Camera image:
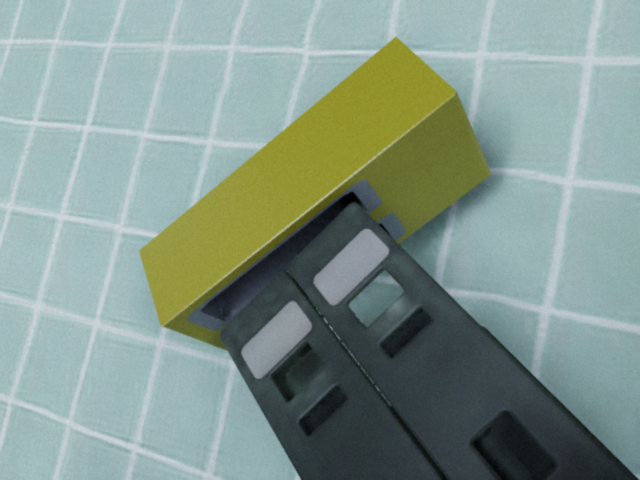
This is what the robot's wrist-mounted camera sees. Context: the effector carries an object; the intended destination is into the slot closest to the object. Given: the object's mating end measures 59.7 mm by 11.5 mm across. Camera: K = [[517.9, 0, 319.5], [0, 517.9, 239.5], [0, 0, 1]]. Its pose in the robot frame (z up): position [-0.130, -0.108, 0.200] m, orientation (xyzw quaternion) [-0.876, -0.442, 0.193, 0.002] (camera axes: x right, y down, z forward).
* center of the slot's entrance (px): (284, 260)
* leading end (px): (291, 272)
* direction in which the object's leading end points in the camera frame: [-0.53, -0.61, 0.60]
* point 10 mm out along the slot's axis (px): (296, 283)
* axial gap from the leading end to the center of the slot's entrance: 5.6 mm
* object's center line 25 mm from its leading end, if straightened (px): (325, 335)
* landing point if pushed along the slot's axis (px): (285, 259)
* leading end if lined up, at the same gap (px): (290, 272)

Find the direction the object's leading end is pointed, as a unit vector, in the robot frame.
[-0.95, -0.14, -0.27]

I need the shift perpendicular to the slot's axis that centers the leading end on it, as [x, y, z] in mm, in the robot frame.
[-0.1, -0.3, 0.2]

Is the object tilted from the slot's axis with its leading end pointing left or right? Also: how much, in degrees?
7.9 degrees left

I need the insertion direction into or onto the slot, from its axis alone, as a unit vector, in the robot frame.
[-0.96, 0.00, -0.30]

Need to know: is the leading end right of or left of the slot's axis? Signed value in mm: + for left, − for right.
-0.4

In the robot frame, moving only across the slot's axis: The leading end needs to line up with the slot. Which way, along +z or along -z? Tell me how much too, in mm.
0.2 mm +z

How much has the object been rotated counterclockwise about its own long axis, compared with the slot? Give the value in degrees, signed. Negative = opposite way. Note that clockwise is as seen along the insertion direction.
+0.5
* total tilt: 8.0 degrees
